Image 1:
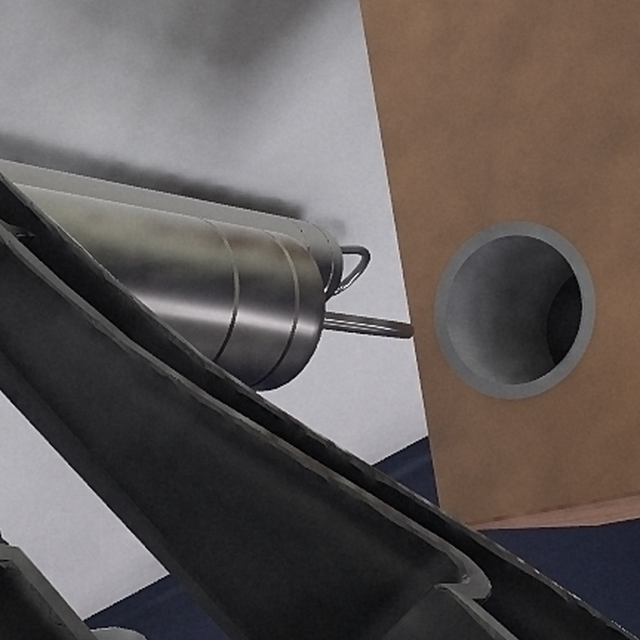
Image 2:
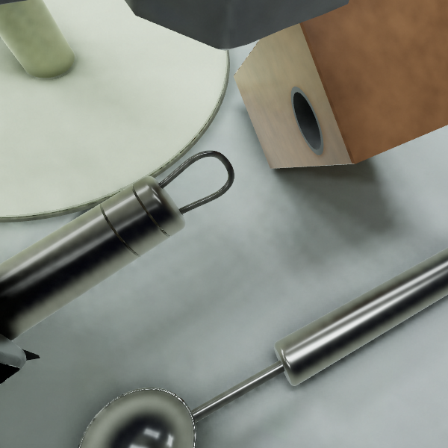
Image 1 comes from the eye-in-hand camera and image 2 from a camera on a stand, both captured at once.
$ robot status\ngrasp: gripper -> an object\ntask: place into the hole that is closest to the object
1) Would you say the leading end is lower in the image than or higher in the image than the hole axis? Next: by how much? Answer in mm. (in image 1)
4.3 mm lower
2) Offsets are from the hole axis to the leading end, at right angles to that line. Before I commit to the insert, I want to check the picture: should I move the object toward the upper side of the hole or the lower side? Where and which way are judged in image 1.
Move it toward the upper side in the picture.
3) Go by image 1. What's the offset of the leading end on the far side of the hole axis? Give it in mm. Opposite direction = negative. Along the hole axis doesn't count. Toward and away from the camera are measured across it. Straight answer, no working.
1.5
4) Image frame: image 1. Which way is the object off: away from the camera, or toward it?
away
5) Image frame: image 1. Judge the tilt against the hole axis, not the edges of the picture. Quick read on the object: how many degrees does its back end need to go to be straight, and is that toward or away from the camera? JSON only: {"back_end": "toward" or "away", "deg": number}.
{"back_end": "toward", "deg": 13}
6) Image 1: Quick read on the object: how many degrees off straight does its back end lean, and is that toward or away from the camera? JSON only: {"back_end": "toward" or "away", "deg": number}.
{"back_end": "away", "deg": 13}
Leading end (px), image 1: x=391, y=330
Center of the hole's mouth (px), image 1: x=512, y=309
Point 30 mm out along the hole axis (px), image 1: x=378, y=284
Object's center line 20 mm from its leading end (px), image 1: x=248, y=308
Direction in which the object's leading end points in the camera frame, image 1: [0.72, 0.09, 0.69]
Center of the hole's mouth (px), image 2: x=306, y=121
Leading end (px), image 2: x=229, y=162
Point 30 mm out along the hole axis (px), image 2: x=198, y=161
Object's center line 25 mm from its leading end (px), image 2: x=136, y=220
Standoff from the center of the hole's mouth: 23.4 mm
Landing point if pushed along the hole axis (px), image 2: x=314, y=130
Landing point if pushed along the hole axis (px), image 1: x=494, y=345
